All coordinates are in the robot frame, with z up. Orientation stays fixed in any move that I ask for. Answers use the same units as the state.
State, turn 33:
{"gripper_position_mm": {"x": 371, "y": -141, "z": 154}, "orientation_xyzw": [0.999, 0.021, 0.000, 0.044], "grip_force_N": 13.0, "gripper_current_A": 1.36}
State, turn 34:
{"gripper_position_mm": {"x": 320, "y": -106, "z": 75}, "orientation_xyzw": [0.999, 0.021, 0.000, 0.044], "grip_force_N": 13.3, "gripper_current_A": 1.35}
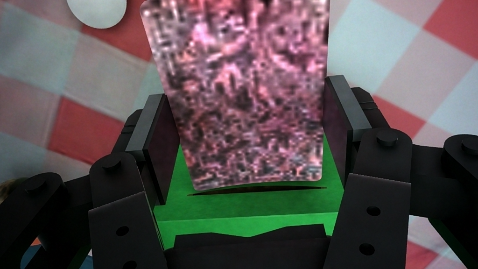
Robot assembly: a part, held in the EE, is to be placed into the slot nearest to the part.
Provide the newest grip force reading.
13.3 N
